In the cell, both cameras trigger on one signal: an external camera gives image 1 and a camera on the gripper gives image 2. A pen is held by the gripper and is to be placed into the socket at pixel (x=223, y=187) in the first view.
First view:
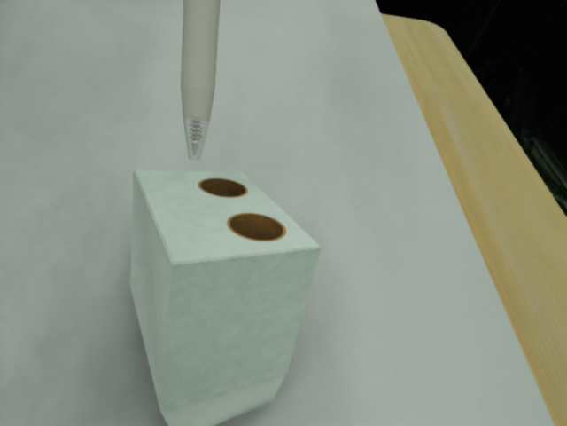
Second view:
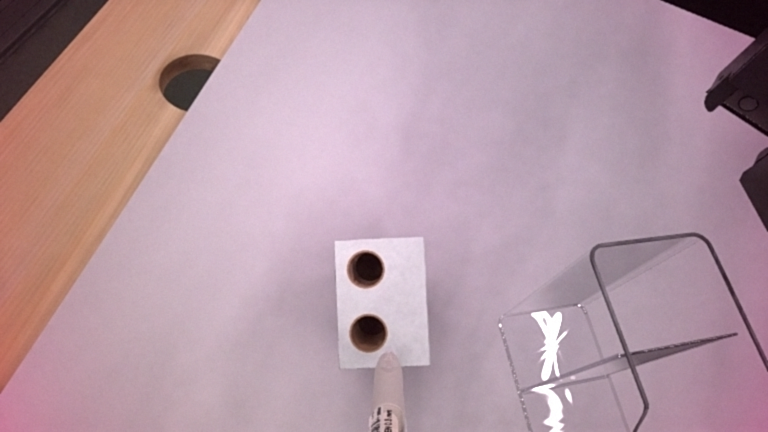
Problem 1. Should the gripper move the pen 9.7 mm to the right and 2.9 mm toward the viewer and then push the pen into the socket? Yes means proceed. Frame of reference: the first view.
No. Swing the pen's tail end 3° to the right and 9° toward the viewer, pivoting on its leading end. Then make that move, and slide it straight in.
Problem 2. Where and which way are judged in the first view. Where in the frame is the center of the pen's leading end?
[194, 159]
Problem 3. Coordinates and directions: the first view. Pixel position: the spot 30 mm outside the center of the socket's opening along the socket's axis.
[236, 89]
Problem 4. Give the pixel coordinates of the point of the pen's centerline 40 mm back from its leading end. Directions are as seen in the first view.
[200, 17]
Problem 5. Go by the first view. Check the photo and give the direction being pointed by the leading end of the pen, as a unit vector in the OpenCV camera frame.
[-0.11, 0.96, 0.27]
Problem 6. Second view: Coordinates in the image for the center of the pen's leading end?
[388, 350]
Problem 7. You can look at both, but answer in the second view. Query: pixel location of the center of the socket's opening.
[368, 333]
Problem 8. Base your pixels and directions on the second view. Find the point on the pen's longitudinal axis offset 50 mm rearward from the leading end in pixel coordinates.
[388, 410]
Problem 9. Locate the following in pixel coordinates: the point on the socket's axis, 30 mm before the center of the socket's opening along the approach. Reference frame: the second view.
[364, 346]
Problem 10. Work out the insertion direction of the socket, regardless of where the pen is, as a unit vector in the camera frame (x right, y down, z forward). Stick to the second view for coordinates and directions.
[0.02, 0.06, 1.00]
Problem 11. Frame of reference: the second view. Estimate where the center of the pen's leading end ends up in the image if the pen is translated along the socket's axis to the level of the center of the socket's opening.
[389, 347]
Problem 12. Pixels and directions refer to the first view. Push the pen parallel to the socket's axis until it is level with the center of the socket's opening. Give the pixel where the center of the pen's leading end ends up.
[192, 180]
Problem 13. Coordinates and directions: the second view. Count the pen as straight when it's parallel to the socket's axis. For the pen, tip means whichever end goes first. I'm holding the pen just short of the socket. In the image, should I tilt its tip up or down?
Down
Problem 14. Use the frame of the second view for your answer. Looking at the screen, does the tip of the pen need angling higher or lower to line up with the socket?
Lower
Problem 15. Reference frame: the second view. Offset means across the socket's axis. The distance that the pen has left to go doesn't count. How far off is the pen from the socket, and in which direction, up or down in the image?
5.7 mm down
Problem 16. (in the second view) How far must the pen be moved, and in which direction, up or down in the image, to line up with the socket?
5.7 mm up
